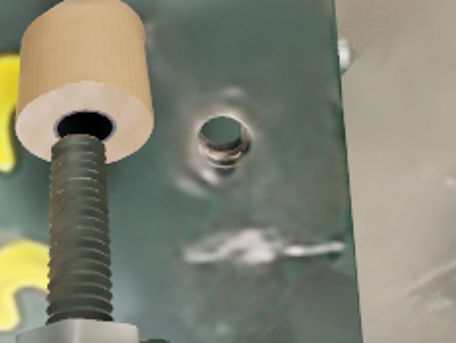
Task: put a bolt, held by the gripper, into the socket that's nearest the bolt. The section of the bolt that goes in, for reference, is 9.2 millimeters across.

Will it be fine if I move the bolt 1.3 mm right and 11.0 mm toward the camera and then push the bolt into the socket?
Not yet. That move goes the wrong way. Move the bolt 1.3 mm right and 11.0 mm away from the camera. Then push it straight in.

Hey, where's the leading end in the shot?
(78, 147)

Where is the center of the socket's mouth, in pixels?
(85, 128)

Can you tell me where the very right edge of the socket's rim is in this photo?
(113, 127)

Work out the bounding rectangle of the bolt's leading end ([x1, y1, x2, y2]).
[50, 131, 106, 162]

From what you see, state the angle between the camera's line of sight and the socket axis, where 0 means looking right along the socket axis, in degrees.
54.6 deg

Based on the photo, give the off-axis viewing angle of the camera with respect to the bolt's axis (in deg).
57.2 deg

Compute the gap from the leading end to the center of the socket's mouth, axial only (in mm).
11.5 mm

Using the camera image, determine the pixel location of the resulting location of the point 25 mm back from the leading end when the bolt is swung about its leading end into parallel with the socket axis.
(81, 300)

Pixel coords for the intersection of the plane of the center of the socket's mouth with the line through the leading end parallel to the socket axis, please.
(77, 93)
